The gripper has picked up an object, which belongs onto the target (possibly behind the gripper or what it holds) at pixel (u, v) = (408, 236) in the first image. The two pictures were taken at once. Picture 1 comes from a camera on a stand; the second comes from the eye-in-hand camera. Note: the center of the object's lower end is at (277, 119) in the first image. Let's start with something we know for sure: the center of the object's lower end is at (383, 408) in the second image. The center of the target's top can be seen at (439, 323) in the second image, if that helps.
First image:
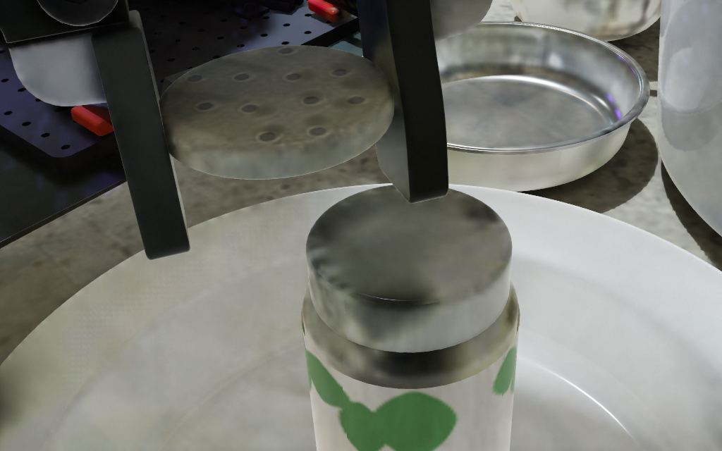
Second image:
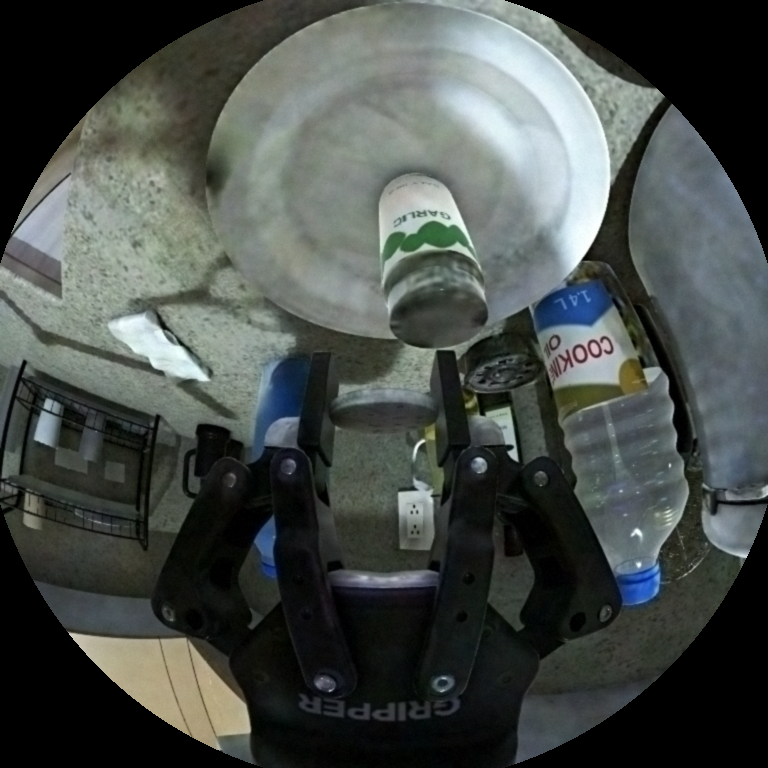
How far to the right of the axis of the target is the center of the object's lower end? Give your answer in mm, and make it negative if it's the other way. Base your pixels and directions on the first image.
-22
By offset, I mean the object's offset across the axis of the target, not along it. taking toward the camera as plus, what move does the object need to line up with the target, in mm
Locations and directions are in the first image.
-9 mm
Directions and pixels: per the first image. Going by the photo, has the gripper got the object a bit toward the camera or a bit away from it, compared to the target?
A bit toward the camera, 9 mm.
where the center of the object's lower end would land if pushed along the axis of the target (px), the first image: (296, 273)
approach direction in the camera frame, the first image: [0.05, 0.81, 0.58]
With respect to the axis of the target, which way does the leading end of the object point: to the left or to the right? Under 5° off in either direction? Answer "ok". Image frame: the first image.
ok
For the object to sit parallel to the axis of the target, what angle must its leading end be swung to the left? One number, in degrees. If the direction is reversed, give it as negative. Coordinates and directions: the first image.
0.8
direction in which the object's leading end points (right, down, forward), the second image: [-0.01, -0.91, 0.41]
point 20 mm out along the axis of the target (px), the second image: (446, 368)
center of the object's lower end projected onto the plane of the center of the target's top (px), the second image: (381, 330)
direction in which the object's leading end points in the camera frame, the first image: [0.06, 0.81, 0.58]
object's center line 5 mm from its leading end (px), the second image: (383, 421)
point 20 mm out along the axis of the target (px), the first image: (406, 150)
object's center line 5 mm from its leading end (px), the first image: (274, 92)
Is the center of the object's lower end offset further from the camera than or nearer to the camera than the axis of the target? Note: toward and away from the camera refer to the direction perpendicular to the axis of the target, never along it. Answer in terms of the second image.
further
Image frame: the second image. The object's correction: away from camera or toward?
Toward the camera.
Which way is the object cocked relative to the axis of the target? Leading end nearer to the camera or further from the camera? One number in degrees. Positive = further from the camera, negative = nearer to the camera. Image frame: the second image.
0.4
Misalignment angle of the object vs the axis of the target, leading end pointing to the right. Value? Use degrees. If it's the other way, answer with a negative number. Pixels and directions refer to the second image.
0.7
